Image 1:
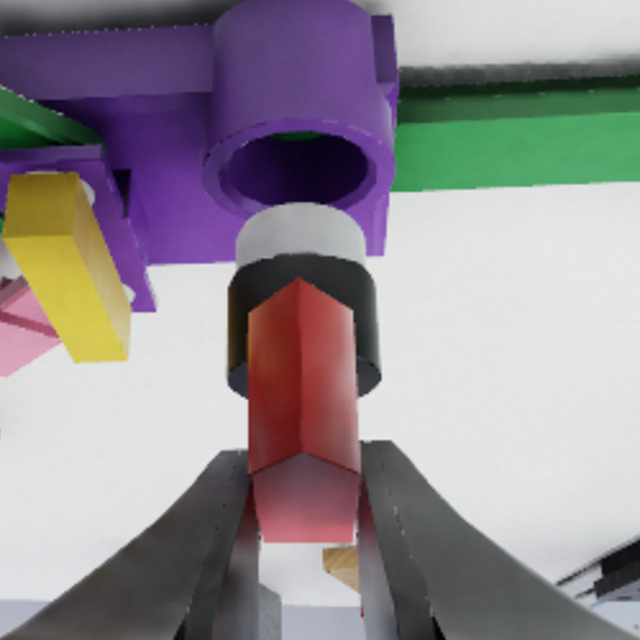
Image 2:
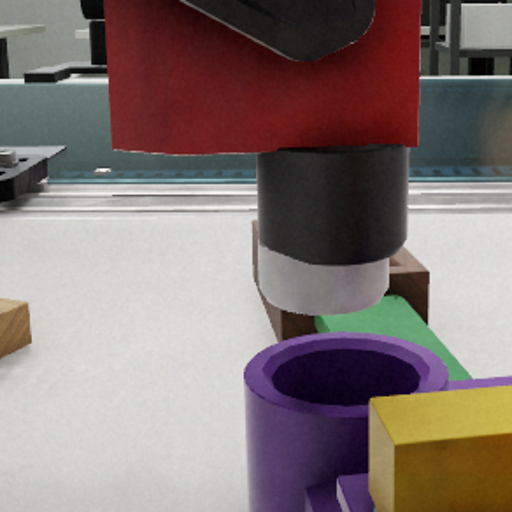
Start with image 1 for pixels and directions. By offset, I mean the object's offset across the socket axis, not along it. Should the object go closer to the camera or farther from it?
Farther
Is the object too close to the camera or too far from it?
Too close
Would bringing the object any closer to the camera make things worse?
Yes
